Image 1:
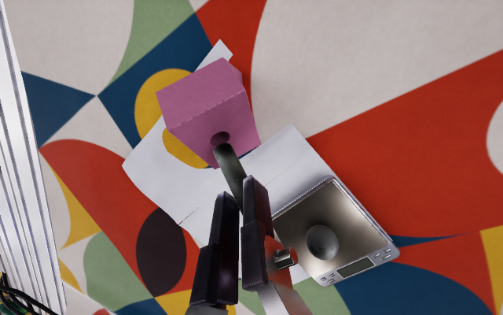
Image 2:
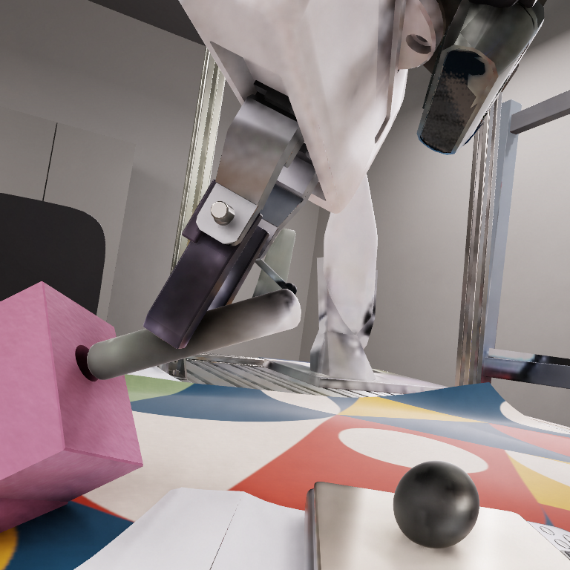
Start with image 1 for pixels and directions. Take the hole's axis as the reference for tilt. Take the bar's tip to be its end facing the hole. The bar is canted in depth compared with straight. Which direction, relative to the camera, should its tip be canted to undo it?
Away from the camera
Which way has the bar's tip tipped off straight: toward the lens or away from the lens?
Toward the lens, by 12°.
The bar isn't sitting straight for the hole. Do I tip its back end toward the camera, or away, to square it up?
Toward
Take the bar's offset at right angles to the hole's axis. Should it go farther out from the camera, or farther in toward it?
Farther in toward the camera, 2.9 mm.
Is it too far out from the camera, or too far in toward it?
Too far out from the camera, 2.9 mm.
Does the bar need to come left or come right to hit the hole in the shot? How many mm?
Right, 1.8 mm
